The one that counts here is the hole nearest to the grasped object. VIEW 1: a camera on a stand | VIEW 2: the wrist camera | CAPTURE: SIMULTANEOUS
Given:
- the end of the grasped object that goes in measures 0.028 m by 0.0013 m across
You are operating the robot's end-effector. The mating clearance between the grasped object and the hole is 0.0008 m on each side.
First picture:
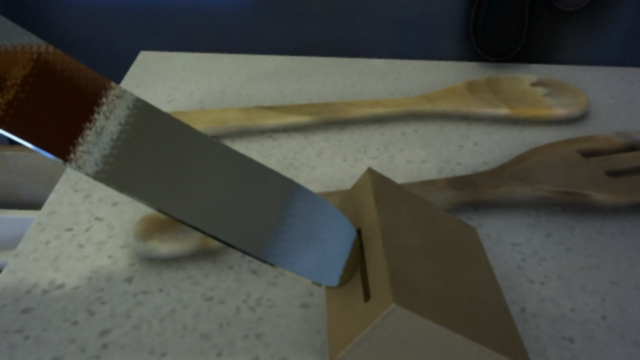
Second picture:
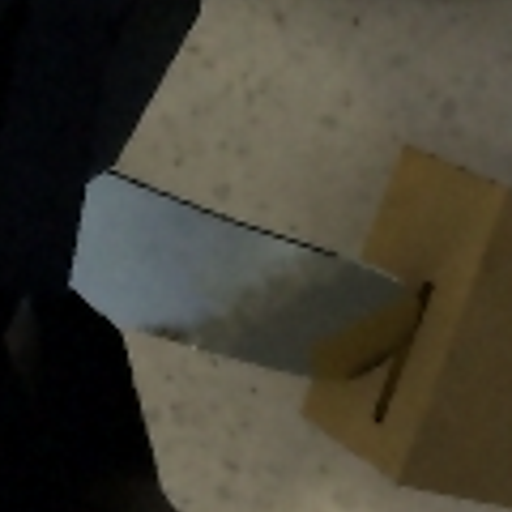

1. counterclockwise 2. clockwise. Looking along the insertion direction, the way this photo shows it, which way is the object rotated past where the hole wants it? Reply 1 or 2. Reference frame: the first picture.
2
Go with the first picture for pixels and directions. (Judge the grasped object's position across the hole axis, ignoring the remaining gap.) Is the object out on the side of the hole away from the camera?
Yes
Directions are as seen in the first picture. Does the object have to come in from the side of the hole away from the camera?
Yes
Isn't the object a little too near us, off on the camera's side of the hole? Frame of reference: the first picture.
No
